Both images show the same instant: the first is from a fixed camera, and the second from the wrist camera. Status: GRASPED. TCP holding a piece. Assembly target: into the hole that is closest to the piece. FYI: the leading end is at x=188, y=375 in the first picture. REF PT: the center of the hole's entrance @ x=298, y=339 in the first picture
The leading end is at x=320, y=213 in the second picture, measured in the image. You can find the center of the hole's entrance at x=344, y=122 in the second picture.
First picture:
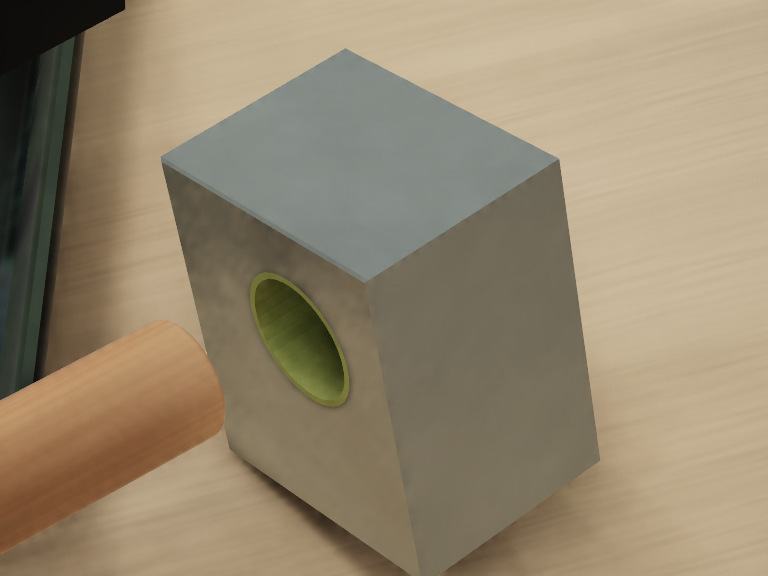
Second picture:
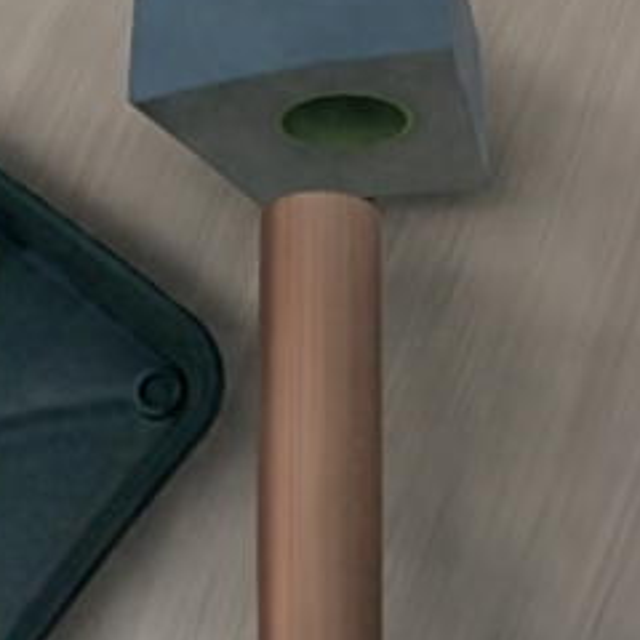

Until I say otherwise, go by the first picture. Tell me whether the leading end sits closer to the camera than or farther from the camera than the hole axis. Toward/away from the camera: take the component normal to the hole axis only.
farther
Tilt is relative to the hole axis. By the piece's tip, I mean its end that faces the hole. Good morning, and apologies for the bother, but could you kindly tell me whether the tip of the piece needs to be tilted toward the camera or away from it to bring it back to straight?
Toward
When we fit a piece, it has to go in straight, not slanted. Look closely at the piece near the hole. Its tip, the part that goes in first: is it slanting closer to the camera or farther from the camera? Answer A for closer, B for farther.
B
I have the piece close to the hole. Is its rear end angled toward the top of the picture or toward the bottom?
Top
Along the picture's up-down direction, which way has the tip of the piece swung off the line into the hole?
Downward
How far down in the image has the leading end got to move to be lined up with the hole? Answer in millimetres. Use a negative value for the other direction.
5.2
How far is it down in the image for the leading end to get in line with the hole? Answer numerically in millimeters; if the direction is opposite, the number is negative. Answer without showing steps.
5.2
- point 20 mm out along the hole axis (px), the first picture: x=213, y=394
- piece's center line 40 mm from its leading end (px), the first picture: x=3, y=475
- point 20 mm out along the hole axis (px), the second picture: x=346, y=209
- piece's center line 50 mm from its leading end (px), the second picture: x=319, y=460
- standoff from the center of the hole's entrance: 21.6 mm
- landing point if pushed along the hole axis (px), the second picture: x=319, y=118
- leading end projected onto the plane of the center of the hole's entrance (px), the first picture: x=281, y=317
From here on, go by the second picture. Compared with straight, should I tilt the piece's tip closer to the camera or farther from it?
Closer to the camera.
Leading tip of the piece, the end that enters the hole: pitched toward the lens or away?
Away
